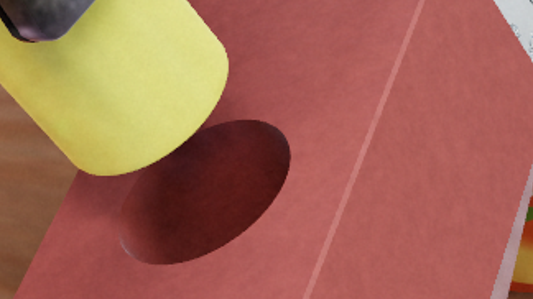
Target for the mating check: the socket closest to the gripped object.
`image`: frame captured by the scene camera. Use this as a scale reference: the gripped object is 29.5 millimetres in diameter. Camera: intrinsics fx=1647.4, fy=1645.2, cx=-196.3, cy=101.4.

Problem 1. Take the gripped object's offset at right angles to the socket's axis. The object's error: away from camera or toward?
Away from the camera.
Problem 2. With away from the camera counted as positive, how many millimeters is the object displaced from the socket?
2.7 mm
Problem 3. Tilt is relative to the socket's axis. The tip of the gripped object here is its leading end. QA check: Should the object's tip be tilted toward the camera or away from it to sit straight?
The tip should be tilted 3° toward the camera.
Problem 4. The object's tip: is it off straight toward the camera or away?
Away, by 3°.
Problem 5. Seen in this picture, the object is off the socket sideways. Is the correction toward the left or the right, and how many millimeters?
Toward the left, 1.5 mm
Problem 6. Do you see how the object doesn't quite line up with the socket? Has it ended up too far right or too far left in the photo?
It's ended up too far right.
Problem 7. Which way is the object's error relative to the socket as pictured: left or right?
Right
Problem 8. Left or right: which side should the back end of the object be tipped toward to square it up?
Right
